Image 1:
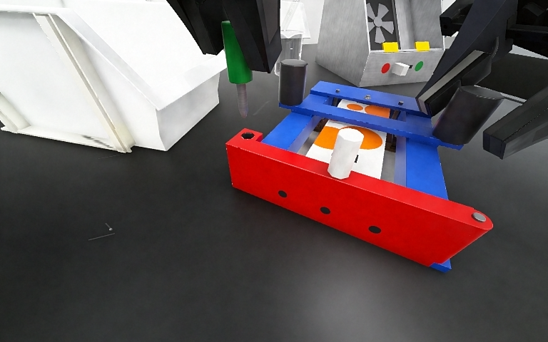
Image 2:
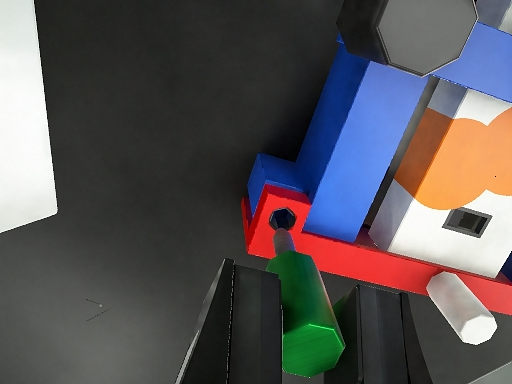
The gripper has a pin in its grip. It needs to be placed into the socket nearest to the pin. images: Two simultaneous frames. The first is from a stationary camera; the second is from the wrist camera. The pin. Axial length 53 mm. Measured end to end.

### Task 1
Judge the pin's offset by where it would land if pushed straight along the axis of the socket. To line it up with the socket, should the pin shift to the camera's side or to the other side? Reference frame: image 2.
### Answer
the other side
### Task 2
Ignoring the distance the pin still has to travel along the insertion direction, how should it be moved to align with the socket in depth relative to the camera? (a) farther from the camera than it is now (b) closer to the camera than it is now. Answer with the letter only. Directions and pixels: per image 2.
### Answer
a
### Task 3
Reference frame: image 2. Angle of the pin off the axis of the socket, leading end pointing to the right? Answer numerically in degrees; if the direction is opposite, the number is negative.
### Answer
1
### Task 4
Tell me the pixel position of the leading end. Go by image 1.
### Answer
[244, 117]
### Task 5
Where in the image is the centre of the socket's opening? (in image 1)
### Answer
[247, 135]
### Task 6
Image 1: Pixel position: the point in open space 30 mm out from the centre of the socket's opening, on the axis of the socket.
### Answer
[245, 94]
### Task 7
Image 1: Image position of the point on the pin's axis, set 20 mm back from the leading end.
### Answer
[241, 87]
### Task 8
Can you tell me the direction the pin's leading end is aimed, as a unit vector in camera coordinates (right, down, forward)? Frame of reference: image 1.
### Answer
[-0.01, 0.75, 0.66]
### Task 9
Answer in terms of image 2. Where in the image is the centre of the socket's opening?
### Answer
[282, 219]
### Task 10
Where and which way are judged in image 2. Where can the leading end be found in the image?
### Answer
[280, 231]
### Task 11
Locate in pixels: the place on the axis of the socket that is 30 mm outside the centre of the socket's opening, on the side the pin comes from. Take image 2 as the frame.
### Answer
[297, 267]
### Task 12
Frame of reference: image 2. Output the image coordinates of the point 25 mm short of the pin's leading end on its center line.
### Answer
[291, 275]
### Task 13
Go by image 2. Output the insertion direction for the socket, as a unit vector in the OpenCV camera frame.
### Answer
[-0.08, -0.39, 0.92]
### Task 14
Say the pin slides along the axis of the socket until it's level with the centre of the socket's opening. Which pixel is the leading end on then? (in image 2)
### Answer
[275, 213]
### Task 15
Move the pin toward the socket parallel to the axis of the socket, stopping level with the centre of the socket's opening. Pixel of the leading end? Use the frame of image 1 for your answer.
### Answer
[245, 133]
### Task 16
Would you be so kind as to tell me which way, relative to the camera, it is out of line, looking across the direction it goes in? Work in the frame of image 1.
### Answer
Away from the camera
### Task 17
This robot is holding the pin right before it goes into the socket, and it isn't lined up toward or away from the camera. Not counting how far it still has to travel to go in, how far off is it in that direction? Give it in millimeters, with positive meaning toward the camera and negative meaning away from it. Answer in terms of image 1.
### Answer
-3 mm
